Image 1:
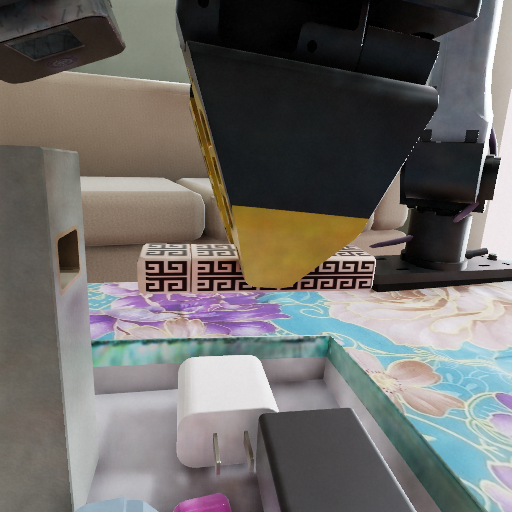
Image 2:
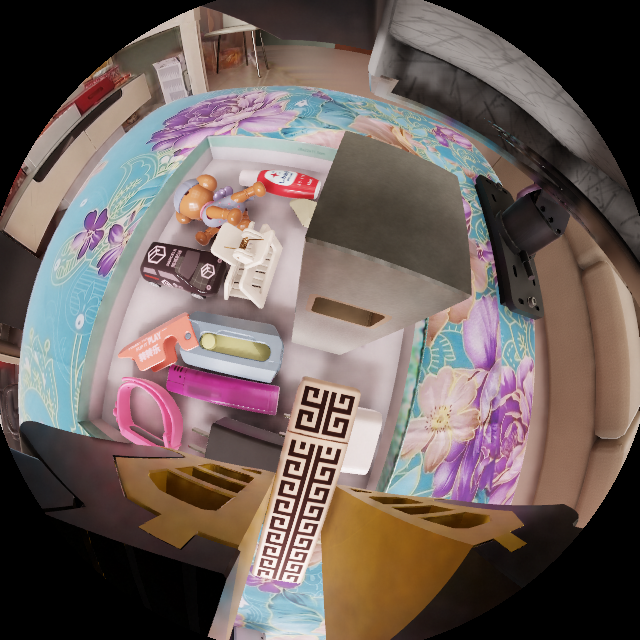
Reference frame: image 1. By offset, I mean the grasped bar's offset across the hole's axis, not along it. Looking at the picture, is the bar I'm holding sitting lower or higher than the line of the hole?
lower
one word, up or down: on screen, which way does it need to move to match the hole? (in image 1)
up
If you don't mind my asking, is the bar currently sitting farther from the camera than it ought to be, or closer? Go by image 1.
farther
